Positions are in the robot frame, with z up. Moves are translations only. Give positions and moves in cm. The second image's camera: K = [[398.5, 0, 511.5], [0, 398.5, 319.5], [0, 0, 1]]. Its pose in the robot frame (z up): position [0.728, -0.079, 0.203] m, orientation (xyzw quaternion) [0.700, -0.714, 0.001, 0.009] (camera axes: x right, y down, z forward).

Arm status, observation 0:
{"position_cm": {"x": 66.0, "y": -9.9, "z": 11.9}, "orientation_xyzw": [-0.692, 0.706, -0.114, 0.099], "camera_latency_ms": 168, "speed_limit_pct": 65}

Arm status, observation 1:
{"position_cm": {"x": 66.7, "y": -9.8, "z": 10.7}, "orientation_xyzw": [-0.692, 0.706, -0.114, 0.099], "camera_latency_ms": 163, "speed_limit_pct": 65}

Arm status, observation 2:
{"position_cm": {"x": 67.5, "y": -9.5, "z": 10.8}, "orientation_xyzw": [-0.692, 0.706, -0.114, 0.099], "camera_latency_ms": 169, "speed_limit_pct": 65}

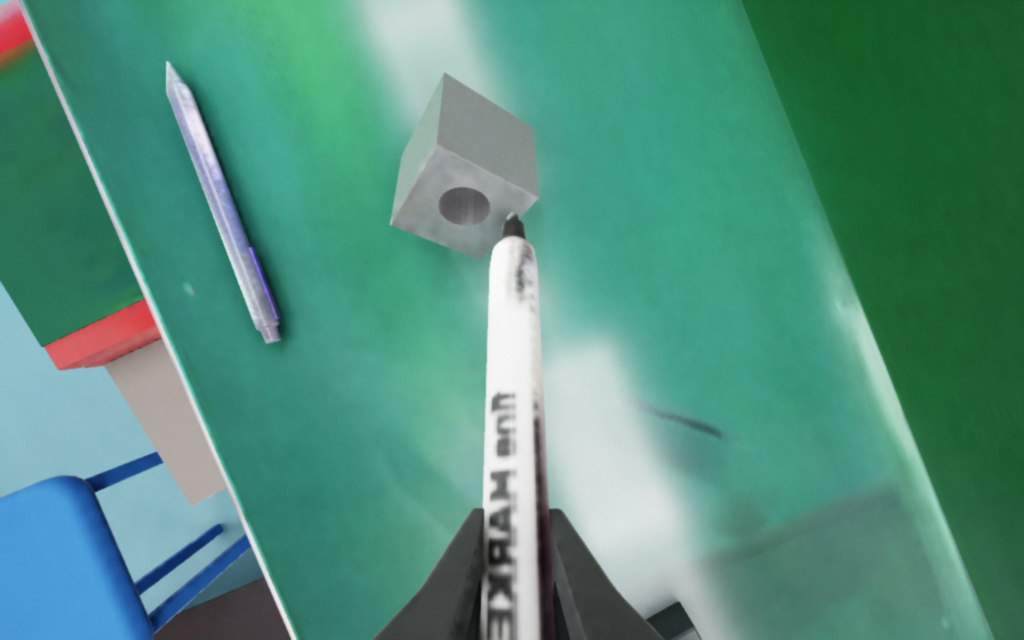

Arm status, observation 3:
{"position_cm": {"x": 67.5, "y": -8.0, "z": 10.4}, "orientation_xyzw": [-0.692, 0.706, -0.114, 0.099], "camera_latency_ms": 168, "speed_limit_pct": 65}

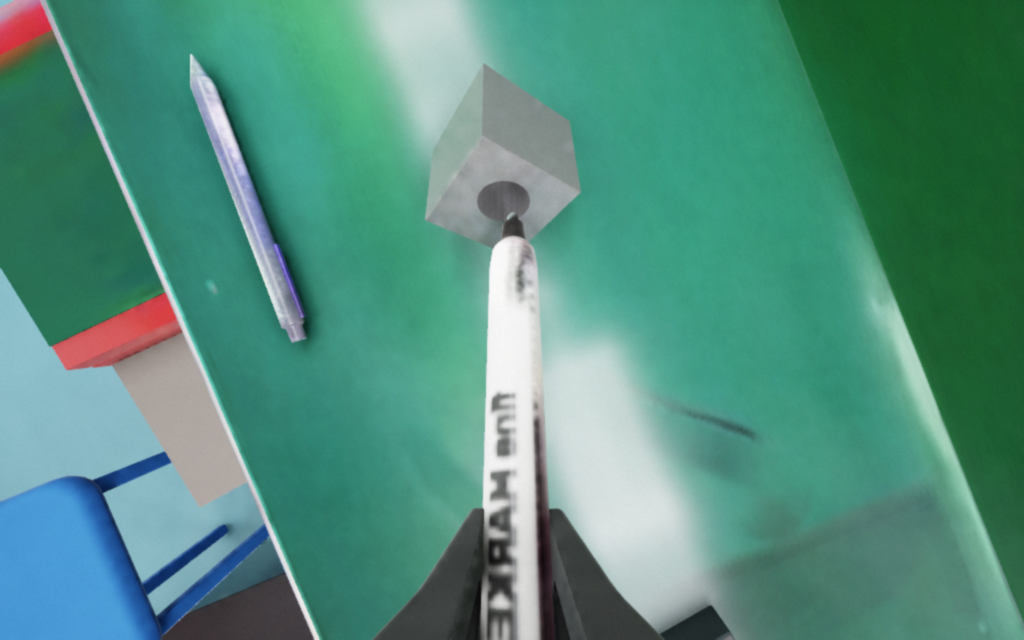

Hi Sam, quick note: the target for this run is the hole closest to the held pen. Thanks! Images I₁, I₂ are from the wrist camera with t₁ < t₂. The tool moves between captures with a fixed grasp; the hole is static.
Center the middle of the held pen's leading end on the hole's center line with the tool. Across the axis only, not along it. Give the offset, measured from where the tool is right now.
{"x": 0.2, "y": 0.3, "z": 0.3}
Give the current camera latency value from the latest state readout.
168 ms
